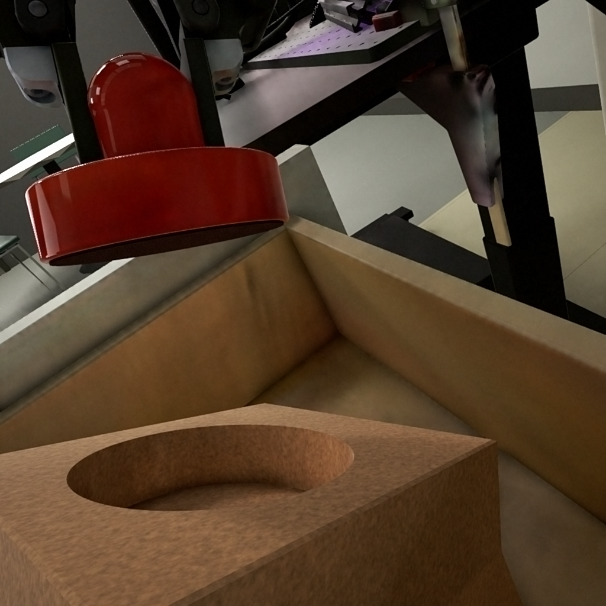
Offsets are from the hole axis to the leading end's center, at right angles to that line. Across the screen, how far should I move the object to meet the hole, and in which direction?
11.9 mm to the right
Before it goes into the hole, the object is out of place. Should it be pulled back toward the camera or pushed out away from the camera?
Pulled back
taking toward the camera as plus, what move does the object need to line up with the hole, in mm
+17.6 mm
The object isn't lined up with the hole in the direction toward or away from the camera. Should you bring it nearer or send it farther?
Nearer
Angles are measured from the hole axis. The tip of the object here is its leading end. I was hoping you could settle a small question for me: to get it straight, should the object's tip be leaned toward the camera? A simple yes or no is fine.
Yes
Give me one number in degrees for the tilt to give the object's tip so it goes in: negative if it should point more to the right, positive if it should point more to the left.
+11°
